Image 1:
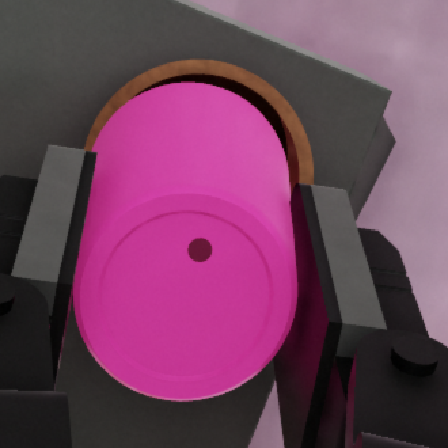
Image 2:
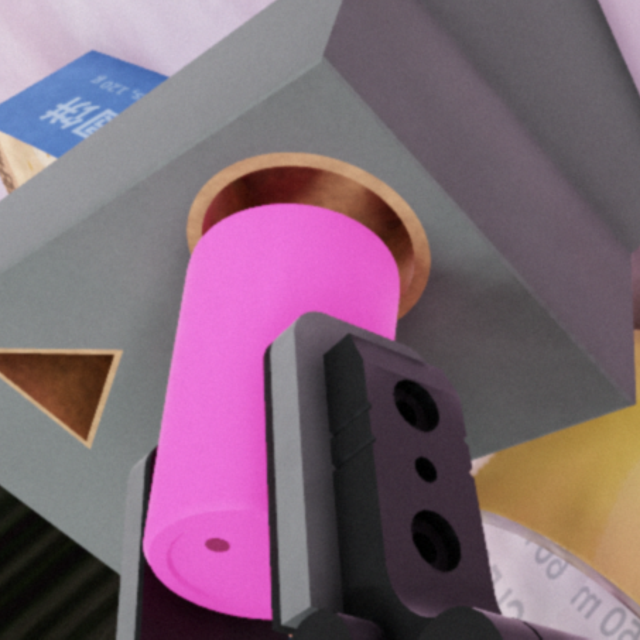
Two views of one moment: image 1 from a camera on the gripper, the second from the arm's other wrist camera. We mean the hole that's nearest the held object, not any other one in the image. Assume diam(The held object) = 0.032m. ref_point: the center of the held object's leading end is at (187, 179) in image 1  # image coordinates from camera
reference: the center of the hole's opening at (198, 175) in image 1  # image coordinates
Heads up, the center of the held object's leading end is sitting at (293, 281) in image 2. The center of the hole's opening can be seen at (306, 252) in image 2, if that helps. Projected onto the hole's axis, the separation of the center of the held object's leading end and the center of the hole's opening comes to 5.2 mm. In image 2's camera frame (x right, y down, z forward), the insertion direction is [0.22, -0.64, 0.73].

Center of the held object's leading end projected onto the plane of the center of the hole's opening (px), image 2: (300, 258)
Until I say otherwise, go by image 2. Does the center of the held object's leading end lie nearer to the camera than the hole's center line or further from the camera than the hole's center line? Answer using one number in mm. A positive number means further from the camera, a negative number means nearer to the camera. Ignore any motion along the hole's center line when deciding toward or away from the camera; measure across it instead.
1.6
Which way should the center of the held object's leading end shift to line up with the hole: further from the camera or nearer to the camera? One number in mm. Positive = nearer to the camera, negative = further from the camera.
1.6
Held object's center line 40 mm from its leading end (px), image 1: (192, 278)
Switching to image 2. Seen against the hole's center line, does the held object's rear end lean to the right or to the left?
Right
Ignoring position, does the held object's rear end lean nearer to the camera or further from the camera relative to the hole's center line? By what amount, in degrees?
Further, 1°
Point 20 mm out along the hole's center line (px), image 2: (277, 347)
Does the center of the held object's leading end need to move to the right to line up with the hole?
Yes
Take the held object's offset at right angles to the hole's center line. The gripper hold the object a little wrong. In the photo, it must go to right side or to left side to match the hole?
Right side
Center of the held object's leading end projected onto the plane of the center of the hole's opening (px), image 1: (187, 174)
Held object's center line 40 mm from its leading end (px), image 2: (266, 516)
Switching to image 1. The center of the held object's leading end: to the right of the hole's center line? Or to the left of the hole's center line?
Left
